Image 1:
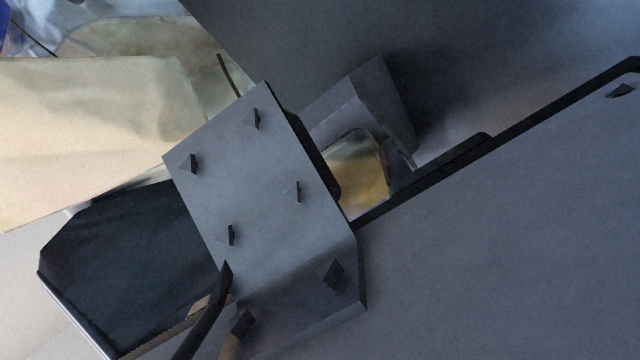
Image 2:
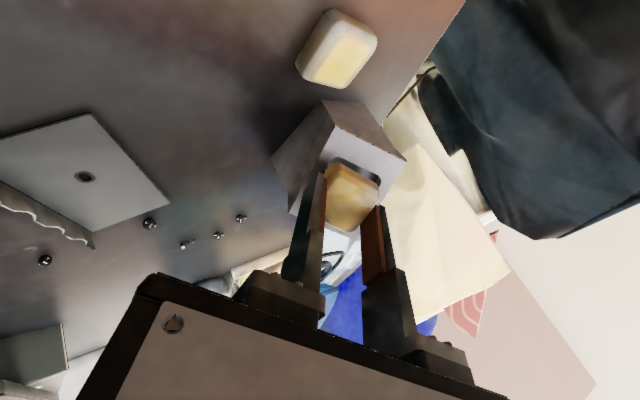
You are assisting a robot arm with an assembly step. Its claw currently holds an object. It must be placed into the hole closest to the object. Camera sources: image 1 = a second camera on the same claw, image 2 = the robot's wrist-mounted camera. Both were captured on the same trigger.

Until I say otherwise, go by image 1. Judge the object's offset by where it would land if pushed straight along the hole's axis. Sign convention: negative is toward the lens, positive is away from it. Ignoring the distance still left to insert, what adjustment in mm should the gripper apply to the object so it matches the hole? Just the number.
2
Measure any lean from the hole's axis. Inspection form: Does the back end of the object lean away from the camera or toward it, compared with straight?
The back end leans 3° toward the camera.
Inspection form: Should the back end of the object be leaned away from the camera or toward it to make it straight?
The back end should be leaned 3° away from the camera.
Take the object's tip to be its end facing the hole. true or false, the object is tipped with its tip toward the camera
false
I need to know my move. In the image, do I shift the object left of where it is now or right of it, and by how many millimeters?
Left of it, 1 mm
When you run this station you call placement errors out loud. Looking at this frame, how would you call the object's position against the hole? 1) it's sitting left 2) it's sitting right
2
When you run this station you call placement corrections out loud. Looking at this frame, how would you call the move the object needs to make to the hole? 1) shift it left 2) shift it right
1
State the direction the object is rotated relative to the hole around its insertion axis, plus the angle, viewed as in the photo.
clockwise, 4°
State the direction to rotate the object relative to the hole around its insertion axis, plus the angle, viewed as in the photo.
counterclockwise, 4°
